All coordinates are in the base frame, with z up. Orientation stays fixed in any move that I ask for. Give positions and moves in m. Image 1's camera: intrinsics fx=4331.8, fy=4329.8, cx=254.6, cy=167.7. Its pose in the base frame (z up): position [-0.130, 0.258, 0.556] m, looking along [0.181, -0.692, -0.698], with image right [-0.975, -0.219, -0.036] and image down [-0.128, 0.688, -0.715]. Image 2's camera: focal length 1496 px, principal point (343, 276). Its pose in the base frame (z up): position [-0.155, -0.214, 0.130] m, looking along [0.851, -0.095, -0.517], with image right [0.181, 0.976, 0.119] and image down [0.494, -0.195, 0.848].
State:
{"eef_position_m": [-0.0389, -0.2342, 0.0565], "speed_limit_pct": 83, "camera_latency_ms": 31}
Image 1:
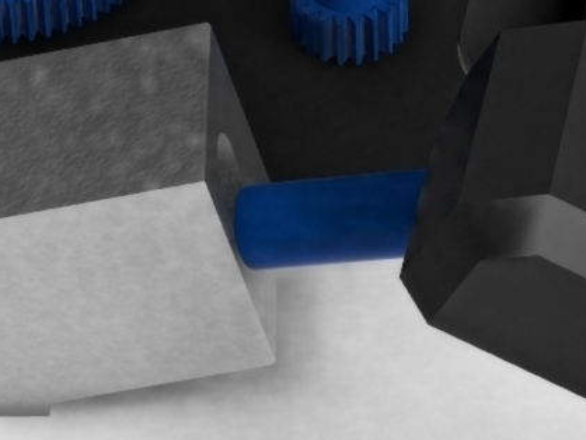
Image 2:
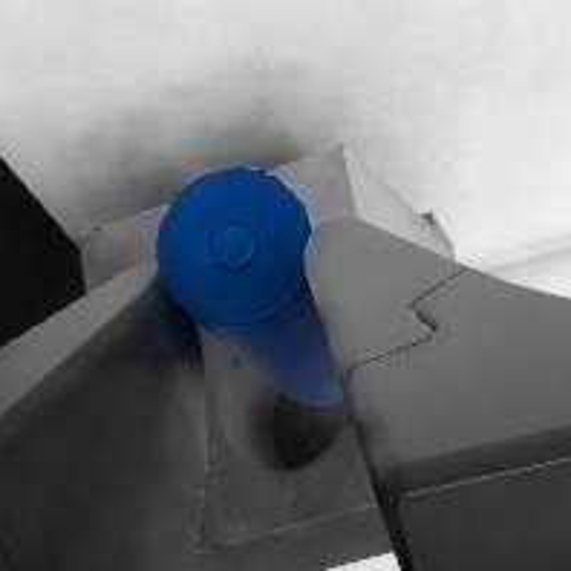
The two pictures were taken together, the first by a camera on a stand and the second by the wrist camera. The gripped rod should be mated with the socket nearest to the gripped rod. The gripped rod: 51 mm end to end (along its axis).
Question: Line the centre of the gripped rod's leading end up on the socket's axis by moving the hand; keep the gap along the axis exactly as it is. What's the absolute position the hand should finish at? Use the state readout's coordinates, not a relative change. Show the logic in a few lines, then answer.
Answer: Now at [-0.0389, -0.2342, 0.0565]
Move by [0.0023, -0.0063, 0.0043]
x: -0.0389 + 0.0023 = -0.0366
y: -0.2342 - 0.0063 = -0.2405
z: 0.0565 + 0.0043 = 0.0608
Final answer: [-0.0366, -0.2405, 0.0608]

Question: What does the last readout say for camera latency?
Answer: 31 ms
